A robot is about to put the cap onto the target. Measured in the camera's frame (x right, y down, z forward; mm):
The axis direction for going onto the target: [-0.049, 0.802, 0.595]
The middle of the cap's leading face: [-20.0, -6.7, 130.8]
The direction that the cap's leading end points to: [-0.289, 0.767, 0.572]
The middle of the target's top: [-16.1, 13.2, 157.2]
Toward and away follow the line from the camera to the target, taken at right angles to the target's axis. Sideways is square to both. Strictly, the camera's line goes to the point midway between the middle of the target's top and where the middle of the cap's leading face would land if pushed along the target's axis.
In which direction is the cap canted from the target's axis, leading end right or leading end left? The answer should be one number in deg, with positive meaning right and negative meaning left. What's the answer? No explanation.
-14
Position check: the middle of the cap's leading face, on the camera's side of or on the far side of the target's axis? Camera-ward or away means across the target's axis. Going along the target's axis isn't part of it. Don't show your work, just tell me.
camera's side
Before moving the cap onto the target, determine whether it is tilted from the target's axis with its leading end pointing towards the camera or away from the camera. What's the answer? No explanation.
away
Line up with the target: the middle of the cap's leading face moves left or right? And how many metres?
right, 0.0065 m
